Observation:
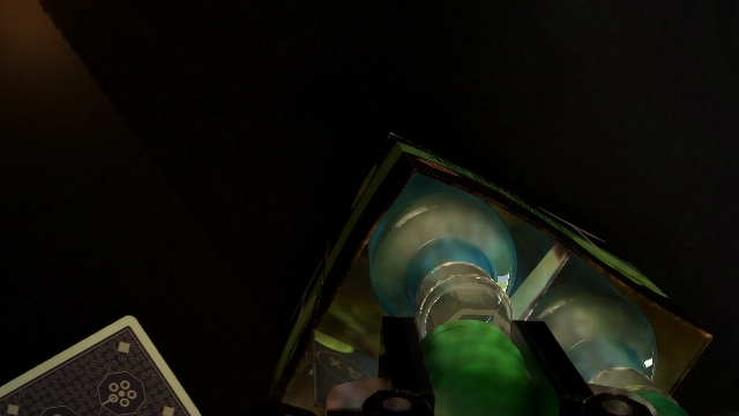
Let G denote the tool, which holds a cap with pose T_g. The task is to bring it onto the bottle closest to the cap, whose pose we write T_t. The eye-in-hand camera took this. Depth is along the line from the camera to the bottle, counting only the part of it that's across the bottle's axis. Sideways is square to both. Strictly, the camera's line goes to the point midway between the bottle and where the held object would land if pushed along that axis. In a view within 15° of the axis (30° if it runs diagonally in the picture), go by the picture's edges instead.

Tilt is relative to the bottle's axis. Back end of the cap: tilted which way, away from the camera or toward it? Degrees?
Away from the camera, 5°
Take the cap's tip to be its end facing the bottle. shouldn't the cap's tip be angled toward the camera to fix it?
no
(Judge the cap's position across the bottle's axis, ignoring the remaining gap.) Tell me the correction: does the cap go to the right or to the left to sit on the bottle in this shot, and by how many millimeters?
To the right, 4 millimeters
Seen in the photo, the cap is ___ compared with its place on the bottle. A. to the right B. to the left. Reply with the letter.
B
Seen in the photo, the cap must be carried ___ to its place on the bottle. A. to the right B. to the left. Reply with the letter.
A
